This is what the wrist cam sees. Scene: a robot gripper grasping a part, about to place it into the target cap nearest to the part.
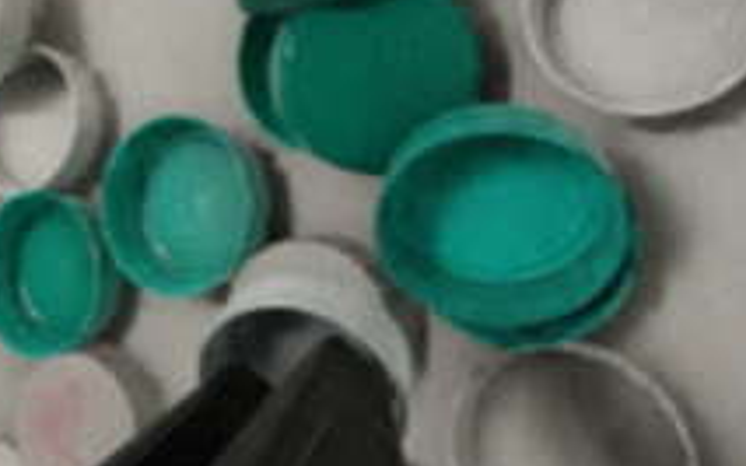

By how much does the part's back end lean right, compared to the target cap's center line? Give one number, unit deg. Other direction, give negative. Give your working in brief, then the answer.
Leading end at (315, 348)
10 mm back along its center line: (296, 396)
If it were straight, that would be at (304, 405)
The difference has a component of 7.6 px left
At about 7.91 px/mm, that's 7.6 / 7.91 = 1.0 mm
Its back end leans asin(1.0 / 10) = 6° that way, so its leading end points right
Answer: -6
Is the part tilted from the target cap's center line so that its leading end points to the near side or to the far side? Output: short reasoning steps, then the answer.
Leading end at (315, 348)
10 mm back along its center line: (296, 396)
If it were straight, that would be at (304, 405)
The difference has a component of 7.2 px to the near side
At about 5.43 px/mm, that's 7.2 / 5.43 = 1.3 mm
Its back end leans asin(1.3 / 10) = 7° that way, so its leading end points to the far side
Answer: Far side
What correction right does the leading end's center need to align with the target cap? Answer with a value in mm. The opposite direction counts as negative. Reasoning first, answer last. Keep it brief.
Leading end at (315, 348), target cap at (496, 236)
Gap along the axis ≈ 34.7 mm
Pushed straight in, it lands at (344, 201)
Its miss has a component of 153.4 px left
Scale that way ≈ 6.07 px/mm
Offset = 153.4 / 6.07 = 25.3 mm
Answer: 25.3
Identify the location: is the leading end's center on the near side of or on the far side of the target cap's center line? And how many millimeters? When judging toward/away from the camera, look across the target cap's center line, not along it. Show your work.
Leading end at (315, 348), target cap at (496, 236)
Gap along the axis ≈ 34.7 mm
Pushed straight in, it lands at (344, 201)
Its miss has a component of 21.7 px to the near side
Scale that way ≈ 4.75 px/mm
Offset = 21.7 / 4.75 = 4.6 mm
Answer: 4.6 mm to the near side
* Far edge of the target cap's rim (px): (485, 322)
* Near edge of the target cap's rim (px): (509, 135)
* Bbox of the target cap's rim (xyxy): [379, 135, 622, 323]
